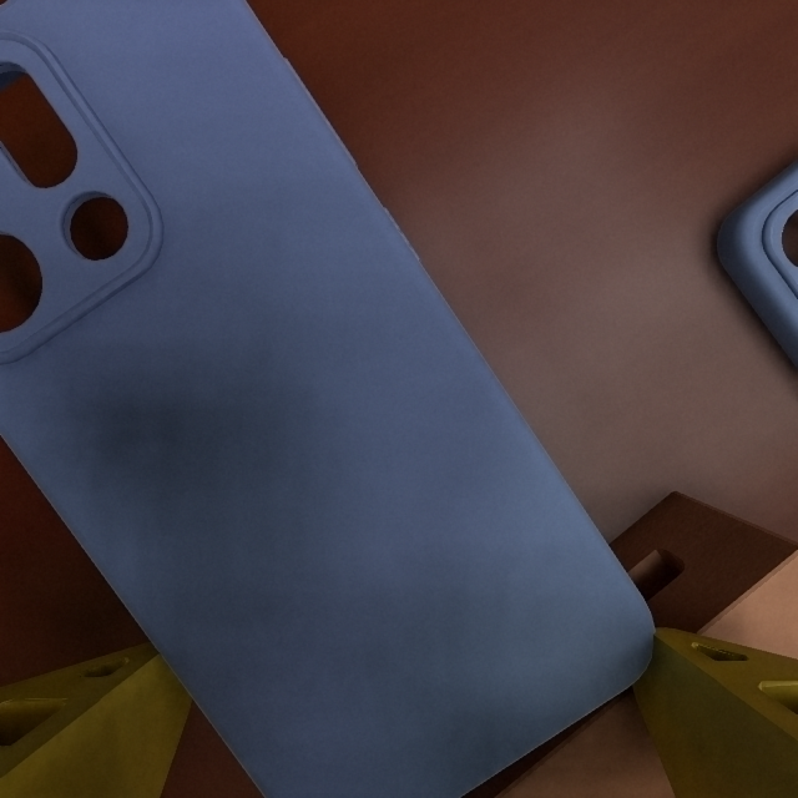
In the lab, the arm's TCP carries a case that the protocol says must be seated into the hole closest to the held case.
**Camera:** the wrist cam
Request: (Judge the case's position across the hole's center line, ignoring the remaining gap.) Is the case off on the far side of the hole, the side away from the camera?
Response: No
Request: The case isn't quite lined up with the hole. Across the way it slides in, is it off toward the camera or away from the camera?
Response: toward
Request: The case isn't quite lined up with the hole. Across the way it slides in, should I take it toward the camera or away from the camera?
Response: away
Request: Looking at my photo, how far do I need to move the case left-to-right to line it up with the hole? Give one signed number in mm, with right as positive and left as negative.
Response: +20.6 mm
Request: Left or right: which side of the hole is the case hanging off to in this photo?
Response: left
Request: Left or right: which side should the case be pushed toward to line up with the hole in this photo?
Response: right
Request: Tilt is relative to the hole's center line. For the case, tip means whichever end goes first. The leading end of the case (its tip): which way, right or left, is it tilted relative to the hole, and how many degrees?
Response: Left, 6°
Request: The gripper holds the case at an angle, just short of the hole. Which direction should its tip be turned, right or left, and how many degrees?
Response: Right, 6 degrees
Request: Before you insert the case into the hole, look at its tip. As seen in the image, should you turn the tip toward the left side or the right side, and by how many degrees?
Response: The right side, 6 degrees
